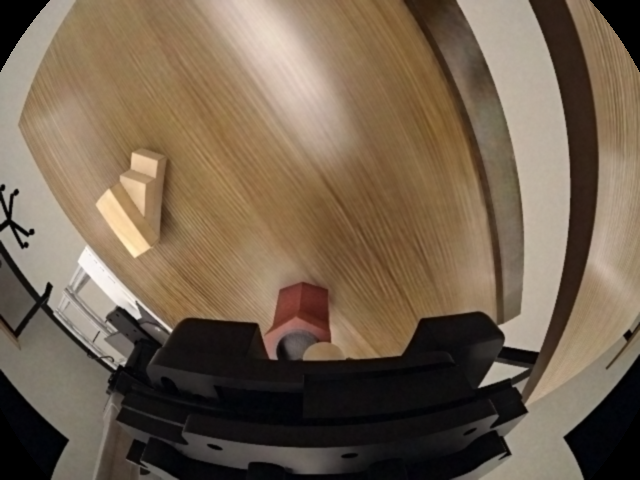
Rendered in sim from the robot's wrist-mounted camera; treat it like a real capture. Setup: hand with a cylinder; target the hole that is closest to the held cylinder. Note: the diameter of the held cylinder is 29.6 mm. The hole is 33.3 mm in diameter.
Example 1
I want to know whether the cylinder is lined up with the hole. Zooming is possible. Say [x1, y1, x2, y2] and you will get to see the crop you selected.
[240, 250, 420, 430]
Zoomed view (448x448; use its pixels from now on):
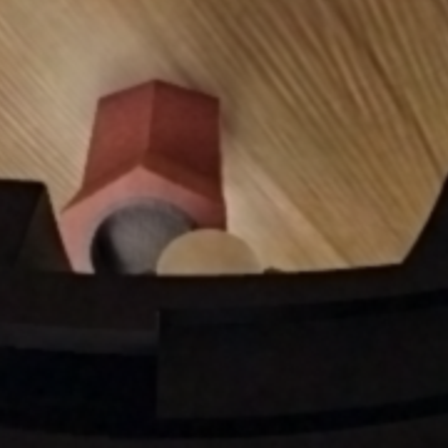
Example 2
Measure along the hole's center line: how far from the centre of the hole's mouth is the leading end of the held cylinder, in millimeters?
12 mm
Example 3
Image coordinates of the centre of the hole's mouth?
(145, 257)
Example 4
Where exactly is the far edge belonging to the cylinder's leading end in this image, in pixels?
(204, 319)
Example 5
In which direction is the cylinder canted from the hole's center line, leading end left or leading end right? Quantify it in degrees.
1° left
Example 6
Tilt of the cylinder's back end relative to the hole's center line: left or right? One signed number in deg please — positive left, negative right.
-1
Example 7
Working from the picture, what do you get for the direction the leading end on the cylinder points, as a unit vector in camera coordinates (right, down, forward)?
[-0.02, 0.00, 1.00]
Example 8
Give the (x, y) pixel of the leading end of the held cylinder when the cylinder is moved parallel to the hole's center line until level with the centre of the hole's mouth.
(207, 261)
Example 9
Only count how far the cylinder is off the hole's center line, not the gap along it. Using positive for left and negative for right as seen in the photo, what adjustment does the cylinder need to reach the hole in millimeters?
+18 mm
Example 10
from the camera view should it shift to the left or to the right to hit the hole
to the left
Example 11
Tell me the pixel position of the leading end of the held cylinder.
(208, 275)
